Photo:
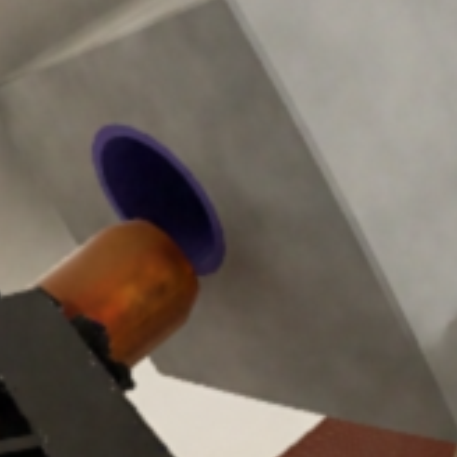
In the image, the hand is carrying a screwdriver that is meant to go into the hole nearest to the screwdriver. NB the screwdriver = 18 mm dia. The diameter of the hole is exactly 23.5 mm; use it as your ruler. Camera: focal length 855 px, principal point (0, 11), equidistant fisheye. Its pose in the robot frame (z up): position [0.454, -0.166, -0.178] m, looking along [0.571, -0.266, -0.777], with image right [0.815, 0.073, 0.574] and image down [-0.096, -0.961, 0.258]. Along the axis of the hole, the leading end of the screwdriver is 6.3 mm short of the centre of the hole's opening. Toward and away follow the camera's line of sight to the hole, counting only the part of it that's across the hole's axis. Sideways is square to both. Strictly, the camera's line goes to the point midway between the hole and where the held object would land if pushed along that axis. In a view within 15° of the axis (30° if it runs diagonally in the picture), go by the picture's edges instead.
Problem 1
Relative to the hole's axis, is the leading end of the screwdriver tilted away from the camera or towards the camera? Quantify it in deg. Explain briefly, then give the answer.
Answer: Leading end at (162, 260)
10 mm back along its center line: (109, 304)
If it were straight, that would be at (109, 304)
The difference has a component of 0.7 px away from the camera
At about 2.5 px/mm, that's 0.7 / 2.5 = 0.3 mm
Its rear end leans asin(0.3 / 10) = 2° that way, so its leading end points towards the camera
So: 2° towards

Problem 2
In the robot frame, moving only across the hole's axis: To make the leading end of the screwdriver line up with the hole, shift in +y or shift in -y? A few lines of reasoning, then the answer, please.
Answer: Move down in the image ≈ -7.1 mm, along [0.25, -0.57, 0.78]
Move away from the camera ≈ 3.0 mm, along [0.31, -0.72, -0.63]
y: -7.1 × -0.57 + 3.0 × -0.72 = 1.9 mm
So: +y

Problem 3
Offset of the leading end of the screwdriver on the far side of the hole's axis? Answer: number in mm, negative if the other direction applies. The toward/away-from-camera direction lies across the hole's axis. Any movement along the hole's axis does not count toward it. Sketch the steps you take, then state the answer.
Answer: Leading end at (162, 260), hole at (155, 202)
Gap along the axis ≈ 6.3 mm
Pushed straight in, it lands at (193, 234)
Its miss has a component of 9.2 px towards the camera
Scale that way ≈ 3.11 px/mm
Offset = 9.2 / 3.11 = 3.0 mm
So: -3.0

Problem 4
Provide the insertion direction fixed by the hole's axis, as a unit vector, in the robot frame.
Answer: [0.92, 0.40, 0.00]

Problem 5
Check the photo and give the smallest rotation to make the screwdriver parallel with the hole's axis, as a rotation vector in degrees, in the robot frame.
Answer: [0, 1, -1]

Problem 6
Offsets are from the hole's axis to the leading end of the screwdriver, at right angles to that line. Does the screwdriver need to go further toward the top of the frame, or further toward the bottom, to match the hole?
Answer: Further toward the top

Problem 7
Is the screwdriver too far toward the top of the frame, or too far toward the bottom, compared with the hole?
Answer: Too far toward the bottom

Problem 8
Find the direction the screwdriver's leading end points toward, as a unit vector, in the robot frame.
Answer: [0.91, 0.41, 0.02]
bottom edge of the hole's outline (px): (207, 264)
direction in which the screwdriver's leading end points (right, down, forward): [0.78, -0.48, 0.40]
